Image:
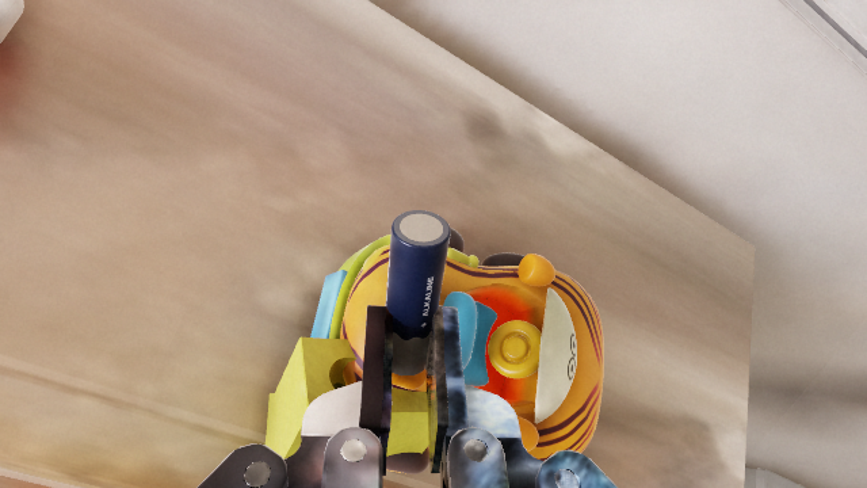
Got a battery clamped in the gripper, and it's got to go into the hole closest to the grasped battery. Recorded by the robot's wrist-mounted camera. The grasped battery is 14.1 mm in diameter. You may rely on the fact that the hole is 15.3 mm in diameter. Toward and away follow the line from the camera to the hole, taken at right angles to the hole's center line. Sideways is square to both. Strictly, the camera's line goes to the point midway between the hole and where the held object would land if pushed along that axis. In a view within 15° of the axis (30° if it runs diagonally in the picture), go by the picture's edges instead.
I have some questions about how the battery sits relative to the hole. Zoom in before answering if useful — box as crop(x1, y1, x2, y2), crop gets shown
crop(270, 138, 620, 488)
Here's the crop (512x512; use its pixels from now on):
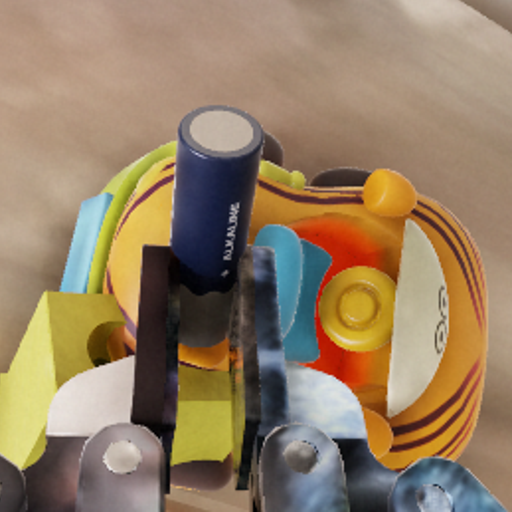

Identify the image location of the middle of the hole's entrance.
x=120, y=350

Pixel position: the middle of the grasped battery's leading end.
x=198, y=323

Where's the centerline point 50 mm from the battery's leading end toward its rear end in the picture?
x=221, y=132

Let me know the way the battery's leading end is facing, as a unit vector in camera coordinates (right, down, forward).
[-0.11, 0.75, 0.65]

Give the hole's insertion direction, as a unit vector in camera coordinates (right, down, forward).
[-0.40, 0.69, 0.61]

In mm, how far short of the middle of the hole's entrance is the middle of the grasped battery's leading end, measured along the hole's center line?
23.6 mm

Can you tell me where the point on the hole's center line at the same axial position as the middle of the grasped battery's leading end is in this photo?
x=157, y=286

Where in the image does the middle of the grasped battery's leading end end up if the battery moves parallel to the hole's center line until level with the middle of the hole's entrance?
x=157, y=385

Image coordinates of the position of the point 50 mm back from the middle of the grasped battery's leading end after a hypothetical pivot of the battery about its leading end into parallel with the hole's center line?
x=311, y=151

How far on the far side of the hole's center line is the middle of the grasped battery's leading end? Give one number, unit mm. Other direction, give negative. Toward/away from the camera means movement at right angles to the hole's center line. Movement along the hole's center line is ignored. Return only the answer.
-2.6

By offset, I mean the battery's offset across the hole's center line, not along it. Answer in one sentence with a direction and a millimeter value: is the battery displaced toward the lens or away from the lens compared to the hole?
It is displaced 2.6 mm toward the lens.

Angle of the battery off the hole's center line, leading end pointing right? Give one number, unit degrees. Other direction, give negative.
16

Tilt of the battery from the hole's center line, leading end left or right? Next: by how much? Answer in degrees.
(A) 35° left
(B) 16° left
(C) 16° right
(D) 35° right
C

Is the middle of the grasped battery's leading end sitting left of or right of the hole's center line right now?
Right
